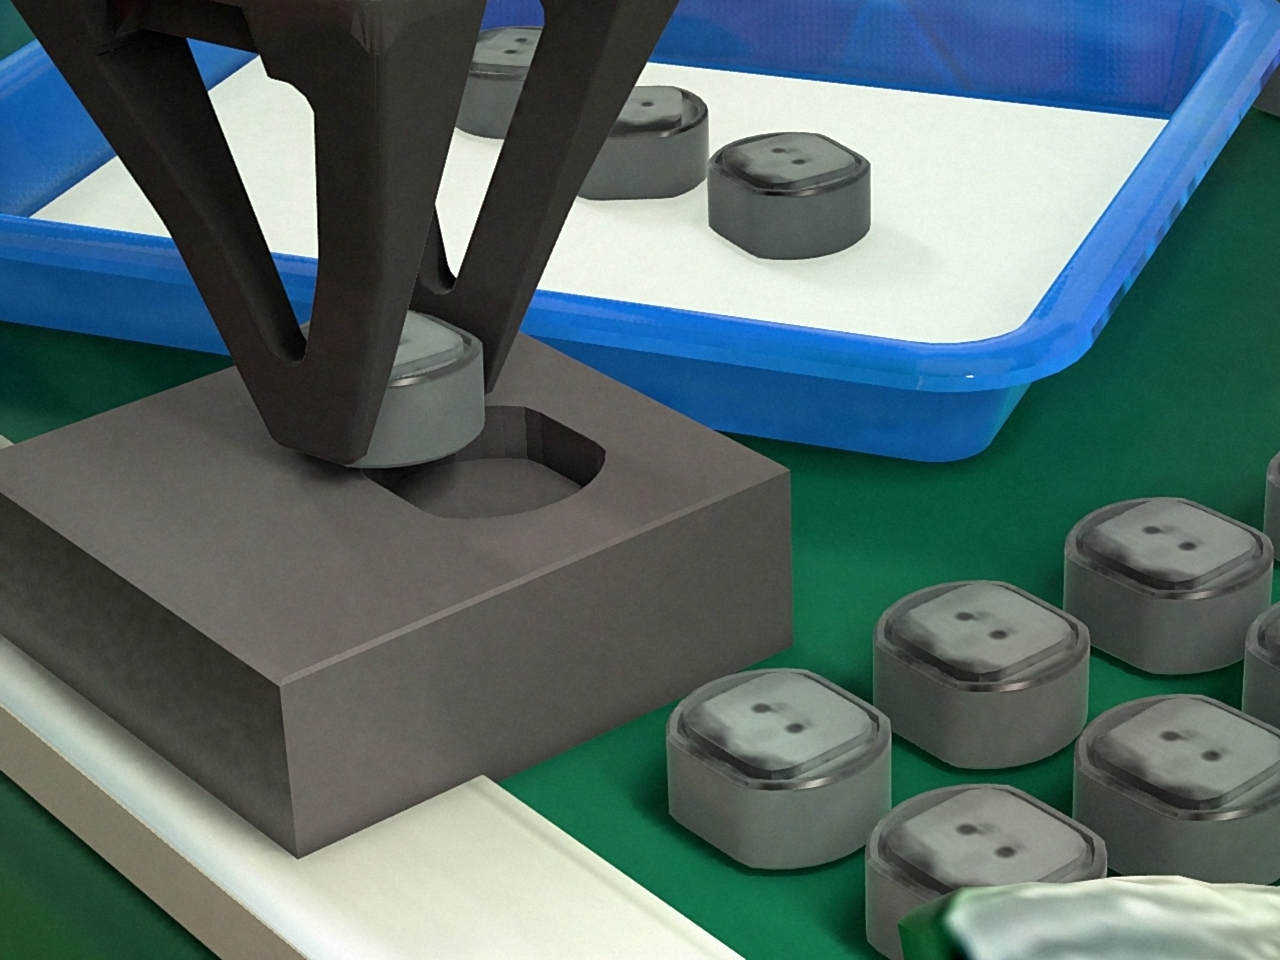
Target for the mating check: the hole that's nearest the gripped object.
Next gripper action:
Tilt the gripped object's top 3° toward the viewer, pivoting on its bottom. Shift the gripped object 13.3 mm to the right and 9.5 mm toward the viewer. Then slide it straight in.

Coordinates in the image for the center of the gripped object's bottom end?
(383, 430)

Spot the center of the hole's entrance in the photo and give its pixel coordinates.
(483, 460)

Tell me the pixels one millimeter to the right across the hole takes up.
7.4

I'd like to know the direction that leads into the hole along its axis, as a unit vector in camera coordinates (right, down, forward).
[0.04, 0.88, 0.47]

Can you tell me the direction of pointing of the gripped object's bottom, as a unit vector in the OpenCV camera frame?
[0.01, 0.91, 0.41]

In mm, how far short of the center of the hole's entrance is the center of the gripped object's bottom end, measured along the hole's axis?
0.7 mm

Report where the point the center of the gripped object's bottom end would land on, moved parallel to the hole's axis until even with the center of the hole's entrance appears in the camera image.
(383, 435)

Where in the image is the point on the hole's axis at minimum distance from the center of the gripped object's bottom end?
(482, 455)

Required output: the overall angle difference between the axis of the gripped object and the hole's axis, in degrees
4°
